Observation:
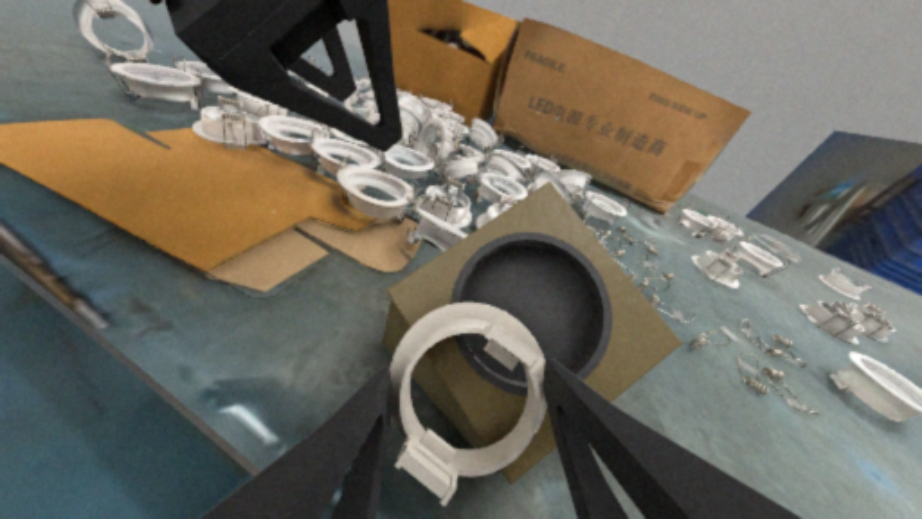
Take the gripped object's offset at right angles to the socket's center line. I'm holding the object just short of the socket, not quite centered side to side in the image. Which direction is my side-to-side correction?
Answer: Rightward.
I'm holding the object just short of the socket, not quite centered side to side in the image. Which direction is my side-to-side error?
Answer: Leftward.
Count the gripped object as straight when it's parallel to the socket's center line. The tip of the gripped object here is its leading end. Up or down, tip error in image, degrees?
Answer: Up 4°
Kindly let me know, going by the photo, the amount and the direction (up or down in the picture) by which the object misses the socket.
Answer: Down, 28 mm
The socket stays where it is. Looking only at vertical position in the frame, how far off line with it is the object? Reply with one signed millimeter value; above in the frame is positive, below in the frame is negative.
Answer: -28 mm
